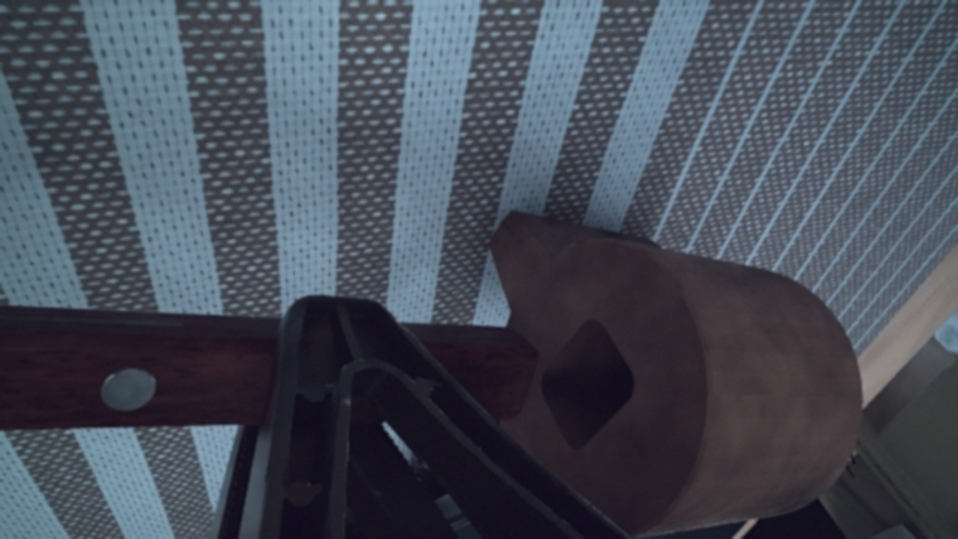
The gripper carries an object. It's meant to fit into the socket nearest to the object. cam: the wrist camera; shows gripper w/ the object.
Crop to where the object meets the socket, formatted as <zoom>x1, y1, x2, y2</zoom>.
<zoom>470, 260, 710, 500</zoom>
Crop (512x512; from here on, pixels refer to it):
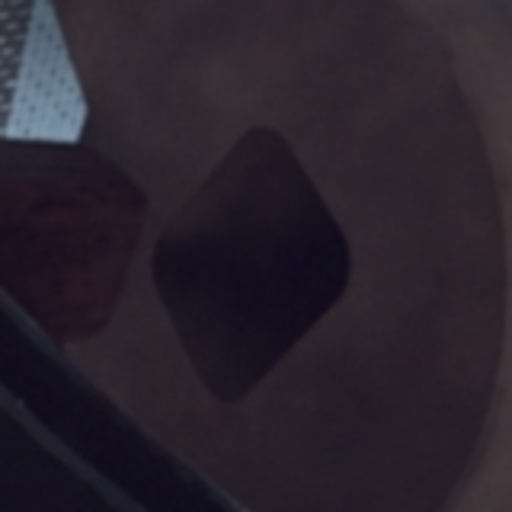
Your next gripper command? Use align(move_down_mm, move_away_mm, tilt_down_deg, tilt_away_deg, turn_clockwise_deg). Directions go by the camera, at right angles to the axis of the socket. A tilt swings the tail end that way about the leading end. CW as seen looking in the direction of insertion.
align(1.5, -7.0, -1, 0, 21)
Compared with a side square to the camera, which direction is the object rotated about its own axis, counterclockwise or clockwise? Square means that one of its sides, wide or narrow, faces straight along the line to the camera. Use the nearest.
clockwise
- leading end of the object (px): (102, 240)
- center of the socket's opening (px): (243, 263)
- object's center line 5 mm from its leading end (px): (54, 240)
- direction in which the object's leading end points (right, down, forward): [0.81, 0.10, 0.58]
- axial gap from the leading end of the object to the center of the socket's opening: 9.3 mm
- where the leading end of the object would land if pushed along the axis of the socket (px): (186, 243)
